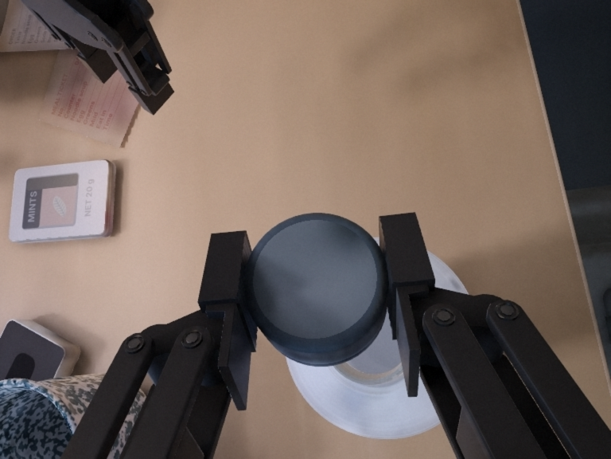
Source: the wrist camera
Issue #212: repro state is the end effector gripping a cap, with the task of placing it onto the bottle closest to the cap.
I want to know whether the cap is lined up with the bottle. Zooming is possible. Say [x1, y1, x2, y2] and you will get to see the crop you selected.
[180, 160, 460, 440]
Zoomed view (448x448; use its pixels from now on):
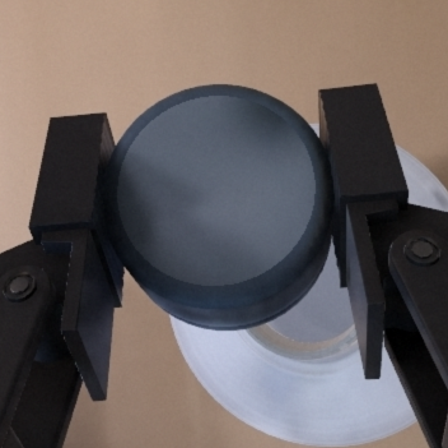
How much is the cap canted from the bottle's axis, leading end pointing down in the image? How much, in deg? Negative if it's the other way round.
+13
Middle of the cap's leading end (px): (226, 224)
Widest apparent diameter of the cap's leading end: 208 px
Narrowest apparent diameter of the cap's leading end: 201 px
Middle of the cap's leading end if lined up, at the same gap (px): (290, 285)
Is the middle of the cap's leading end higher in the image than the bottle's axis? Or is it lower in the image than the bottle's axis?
Higher
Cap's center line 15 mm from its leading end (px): (216, 192)
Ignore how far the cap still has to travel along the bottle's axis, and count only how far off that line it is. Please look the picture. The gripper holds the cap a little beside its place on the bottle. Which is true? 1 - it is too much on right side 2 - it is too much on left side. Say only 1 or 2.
2
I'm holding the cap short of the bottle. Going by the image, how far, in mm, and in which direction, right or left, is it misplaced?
9.2 mm, left
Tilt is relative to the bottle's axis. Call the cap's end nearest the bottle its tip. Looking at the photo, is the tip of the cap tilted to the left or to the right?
To the left.
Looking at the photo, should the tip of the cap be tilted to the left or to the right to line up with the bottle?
To the right.
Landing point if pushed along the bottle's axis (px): (245, 229)
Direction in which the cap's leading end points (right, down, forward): [0.12, 0.41, 0.90]
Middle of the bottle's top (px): (300, 282)
